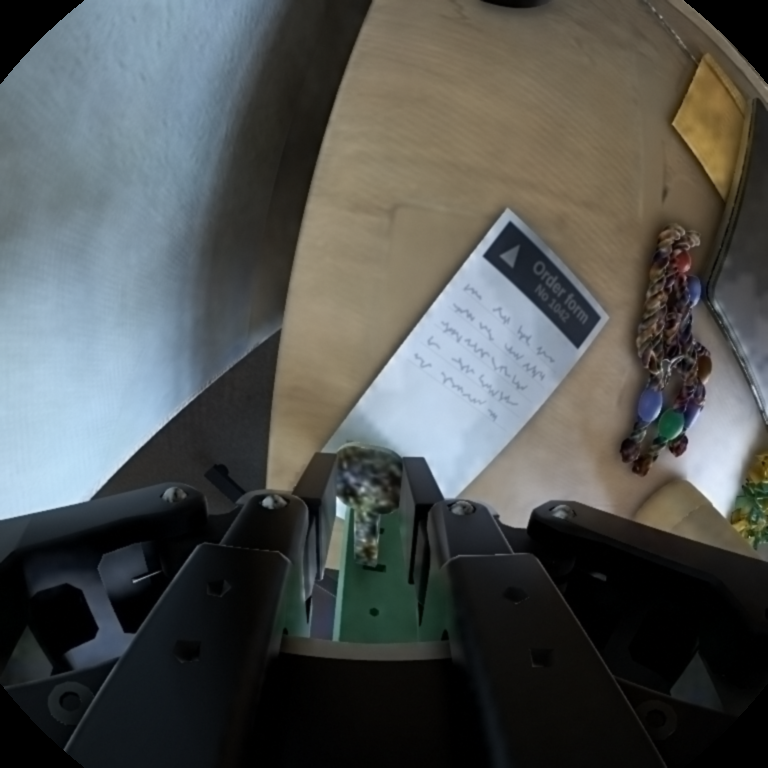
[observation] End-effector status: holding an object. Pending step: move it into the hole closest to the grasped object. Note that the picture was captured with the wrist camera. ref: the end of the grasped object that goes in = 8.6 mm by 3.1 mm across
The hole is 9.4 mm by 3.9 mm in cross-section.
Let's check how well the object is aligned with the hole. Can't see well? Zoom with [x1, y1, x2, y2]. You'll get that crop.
[320, 500, 420, 600]
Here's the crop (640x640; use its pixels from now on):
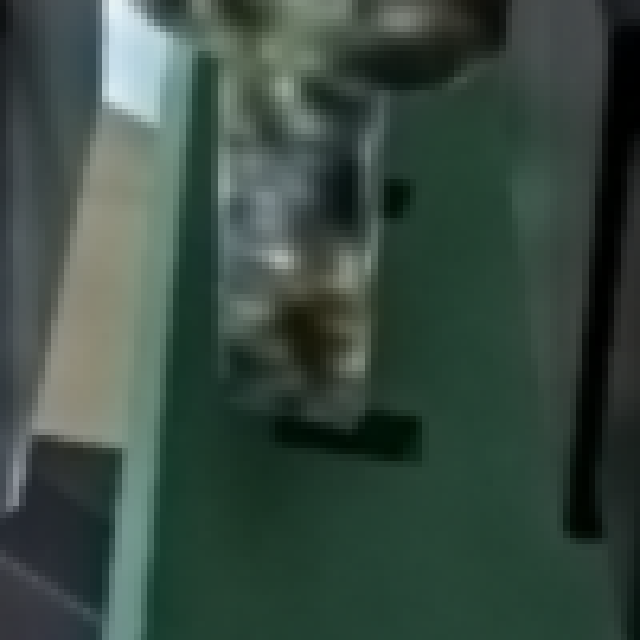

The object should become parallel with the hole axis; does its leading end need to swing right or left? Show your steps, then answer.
Leading end at (293, 398)
30 mm back along its center line: (308, 40)
If it were straight, that would be at (418, 54)
The difference has a component of 107.4 px left
At about 19.27 px/mm, that's 107.4 / 19.27 = 5.6 mm
Its rear end leans asin(5.6 / 30) = 11° that way, so its leading end points right
So: Left

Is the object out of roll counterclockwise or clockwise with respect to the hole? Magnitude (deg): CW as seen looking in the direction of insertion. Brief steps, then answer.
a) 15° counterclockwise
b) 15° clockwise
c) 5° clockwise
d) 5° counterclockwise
Across its leading end, its midline runs from (226, 381) to (362, 413)
Matched to the hole, that would run from (223, 395) to (364, 400)
So it's rolled about 15° clockwise
So: b

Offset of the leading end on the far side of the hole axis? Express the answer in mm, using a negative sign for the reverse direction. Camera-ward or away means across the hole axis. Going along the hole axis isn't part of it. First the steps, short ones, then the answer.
Leading end at (293, 398), hole at (348, 430)
Gap along the axis ≈ 2.7 mm
Pushed straight in, it lands at (284, 423)
Its miss has a component of 14.7 px closer to the camera
Scale that way ≈ 12.1 px/mm
Offset = 14.7 / 12.1 = 1.2 mm
So: -1.2

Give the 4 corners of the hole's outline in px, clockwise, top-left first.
(273, 395), (421, 417), (423, 465), (272, 443)

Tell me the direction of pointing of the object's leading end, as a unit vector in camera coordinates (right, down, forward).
[-0.06, 0.93, 0.35]

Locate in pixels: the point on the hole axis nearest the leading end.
(358, 405)
